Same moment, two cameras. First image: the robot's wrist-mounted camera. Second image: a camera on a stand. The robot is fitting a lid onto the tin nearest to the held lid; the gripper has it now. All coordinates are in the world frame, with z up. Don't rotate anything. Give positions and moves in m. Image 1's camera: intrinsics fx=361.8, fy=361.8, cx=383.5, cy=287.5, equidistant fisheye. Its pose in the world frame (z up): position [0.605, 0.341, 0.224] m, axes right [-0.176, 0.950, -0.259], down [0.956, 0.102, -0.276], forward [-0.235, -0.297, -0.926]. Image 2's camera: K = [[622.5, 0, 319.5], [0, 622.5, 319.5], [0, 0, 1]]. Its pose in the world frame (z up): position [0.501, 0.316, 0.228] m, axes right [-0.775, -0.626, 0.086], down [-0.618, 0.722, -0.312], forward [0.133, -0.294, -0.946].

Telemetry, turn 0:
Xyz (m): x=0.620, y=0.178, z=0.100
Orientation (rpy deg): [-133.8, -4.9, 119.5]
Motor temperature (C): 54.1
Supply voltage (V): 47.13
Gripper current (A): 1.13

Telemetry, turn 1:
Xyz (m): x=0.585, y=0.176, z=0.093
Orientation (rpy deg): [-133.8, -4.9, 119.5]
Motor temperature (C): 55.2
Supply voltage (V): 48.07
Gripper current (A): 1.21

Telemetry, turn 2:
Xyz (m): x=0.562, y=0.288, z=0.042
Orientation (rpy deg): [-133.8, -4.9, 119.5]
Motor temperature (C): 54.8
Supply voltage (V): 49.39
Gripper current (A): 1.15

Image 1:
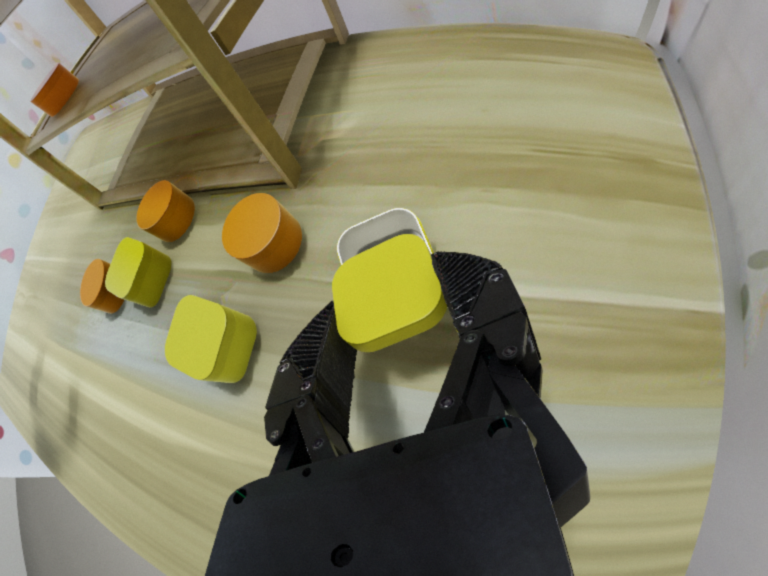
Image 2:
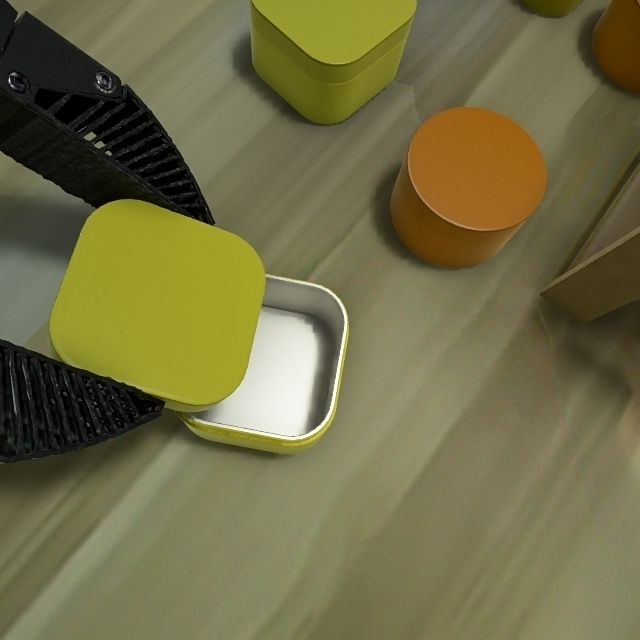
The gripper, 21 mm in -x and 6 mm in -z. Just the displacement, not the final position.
x=-0.021, y=0.000, z=-0.006
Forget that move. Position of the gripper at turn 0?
x=0.620, y=0.178, z=0.100
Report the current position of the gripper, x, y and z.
x=0.562, y=0.288, z=0.042
